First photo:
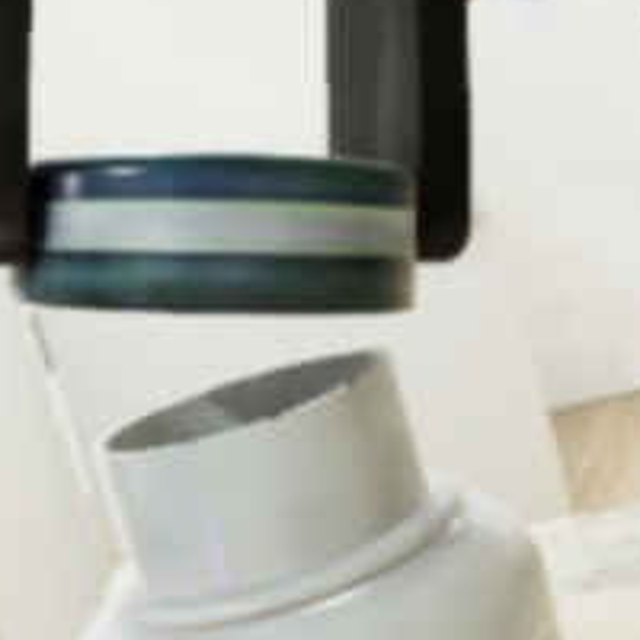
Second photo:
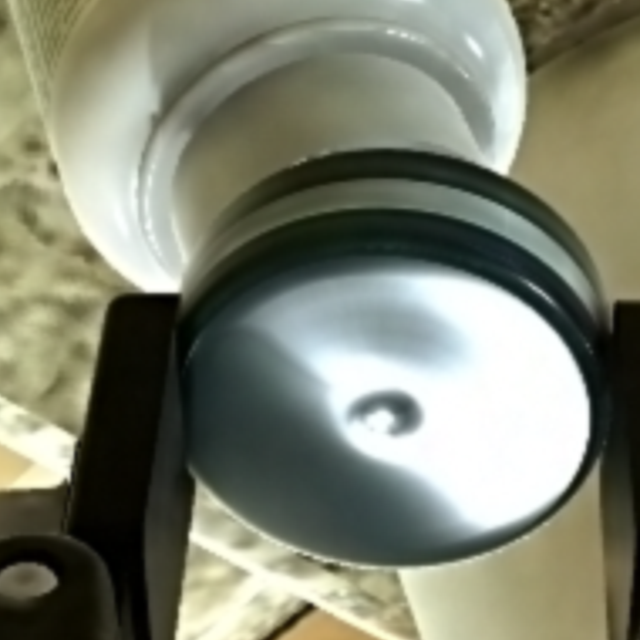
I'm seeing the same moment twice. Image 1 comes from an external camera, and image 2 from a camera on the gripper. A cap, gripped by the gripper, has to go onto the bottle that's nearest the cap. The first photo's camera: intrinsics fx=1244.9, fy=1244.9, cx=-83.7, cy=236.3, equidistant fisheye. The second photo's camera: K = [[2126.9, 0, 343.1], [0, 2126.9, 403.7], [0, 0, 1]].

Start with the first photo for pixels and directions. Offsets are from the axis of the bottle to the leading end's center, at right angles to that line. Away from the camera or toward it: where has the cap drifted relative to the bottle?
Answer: Toward it
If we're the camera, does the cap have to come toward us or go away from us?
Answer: away from us
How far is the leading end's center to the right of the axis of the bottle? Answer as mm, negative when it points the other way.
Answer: 0.1
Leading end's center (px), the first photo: (211, 306)
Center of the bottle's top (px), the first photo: (240, 400)
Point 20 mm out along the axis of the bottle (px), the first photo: (179, 211)
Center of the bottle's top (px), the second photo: (359, 271)
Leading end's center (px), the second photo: (393, 324)
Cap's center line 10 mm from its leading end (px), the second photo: (386, 394)
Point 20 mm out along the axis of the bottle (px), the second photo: (418, 409)
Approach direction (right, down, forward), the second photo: [-0.26, -0.67, 0.69]
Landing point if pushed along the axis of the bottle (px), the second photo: (363, 257)
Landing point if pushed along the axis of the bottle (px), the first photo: (241, 403)
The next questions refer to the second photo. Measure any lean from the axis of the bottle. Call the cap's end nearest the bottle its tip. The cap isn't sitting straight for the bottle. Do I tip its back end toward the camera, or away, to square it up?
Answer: Away
